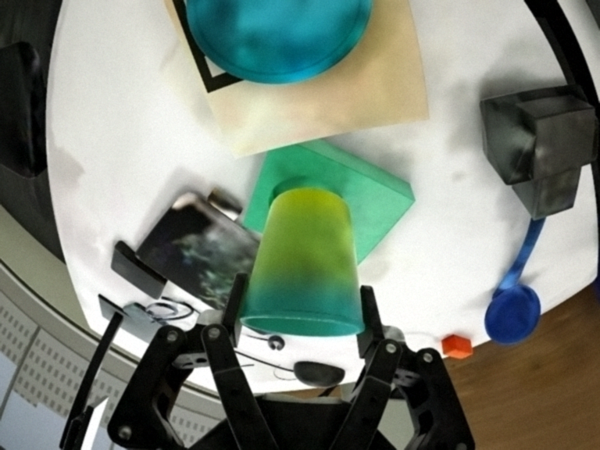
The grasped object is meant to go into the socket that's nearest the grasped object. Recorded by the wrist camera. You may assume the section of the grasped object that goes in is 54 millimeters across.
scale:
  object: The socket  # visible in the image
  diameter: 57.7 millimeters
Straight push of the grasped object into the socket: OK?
No. Tilt the grasped object's rear end 5 degrees left and 16 degrees towards the camera, pivoting on its leading end. Move the grasped object 3 mm left and 15 mm away from the camera. Then guide it straight in.
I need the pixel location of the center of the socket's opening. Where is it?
(306, 208)
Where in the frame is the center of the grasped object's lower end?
(310, 211)
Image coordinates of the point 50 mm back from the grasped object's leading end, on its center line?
(304, 285)
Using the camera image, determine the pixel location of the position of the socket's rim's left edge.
(268, 201)
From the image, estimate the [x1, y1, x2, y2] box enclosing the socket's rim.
[268, 175, 345, 236]
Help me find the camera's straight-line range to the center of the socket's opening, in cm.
19.3 cm
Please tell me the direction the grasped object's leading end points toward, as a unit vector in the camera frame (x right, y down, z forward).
[0.08, -0.85, 0.51]
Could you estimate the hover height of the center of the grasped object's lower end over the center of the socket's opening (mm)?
20 mm
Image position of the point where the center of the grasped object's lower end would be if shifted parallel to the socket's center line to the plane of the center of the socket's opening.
(313, 193)
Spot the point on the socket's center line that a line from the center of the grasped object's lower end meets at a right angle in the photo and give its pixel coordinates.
(302, 226)
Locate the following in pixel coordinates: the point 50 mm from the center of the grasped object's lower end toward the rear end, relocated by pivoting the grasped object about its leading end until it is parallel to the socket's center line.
(299, 272)
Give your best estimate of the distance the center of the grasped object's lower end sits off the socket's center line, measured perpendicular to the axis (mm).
15 mm
